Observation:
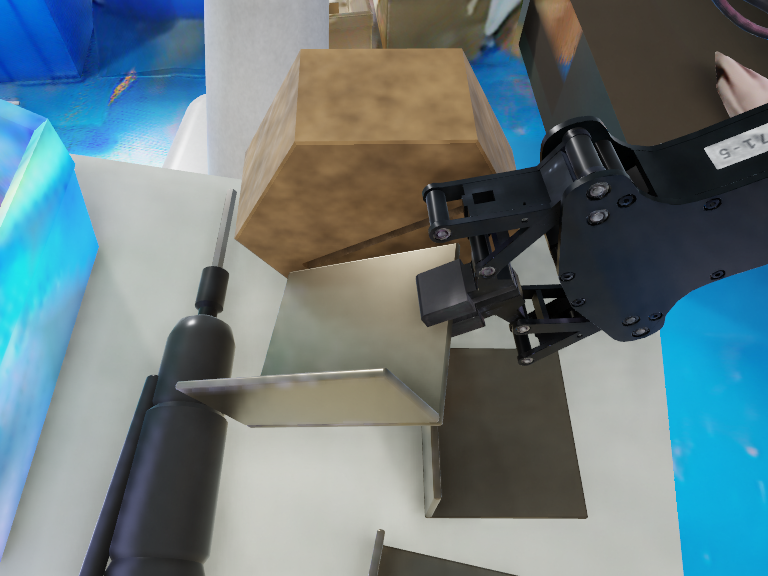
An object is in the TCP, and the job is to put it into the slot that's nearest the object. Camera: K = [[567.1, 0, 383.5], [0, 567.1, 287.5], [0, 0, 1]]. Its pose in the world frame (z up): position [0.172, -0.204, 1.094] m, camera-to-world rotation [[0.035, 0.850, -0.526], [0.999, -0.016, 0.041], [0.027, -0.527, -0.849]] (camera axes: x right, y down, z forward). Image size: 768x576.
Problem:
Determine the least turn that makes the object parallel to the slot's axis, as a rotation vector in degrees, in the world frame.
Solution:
[0, -1, 11]
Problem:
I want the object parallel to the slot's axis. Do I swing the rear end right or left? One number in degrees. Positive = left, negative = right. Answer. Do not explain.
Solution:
-11
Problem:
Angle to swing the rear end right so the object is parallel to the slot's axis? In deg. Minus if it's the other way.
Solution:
11
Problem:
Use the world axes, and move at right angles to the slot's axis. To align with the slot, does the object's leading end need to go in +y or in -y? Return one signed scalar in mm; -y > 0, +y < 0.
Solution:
-7
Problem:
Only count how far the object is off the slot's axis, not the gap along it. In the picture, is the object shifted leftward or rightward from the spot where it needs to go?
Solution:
It's shifted leftward.
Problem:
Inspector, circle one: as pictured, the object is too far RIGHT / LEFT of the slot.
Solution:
Left
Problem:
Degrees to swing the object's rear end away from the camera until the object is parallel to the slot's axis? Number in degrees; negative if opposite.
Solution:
-1
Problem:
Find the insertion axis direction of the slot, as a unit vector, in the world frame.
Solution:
[-1.00, 0.00, 0.00]
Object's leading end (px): (368, 259)
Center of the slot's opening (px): (383, 237)
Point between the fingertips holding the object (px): (422, 311)
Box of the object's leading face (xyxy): [290, 241, 459, 274]
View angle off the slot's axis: 53 degrees
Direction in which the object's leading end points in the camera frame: [0.15, -0.85, 0.50]
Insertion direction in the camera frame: [-0.04, -0.85, 0.53]
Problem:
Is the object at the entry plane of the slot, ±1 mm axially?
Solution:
No
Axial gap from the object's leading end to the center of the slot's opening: 11 mm
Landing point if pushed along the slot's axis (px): (367, 237)
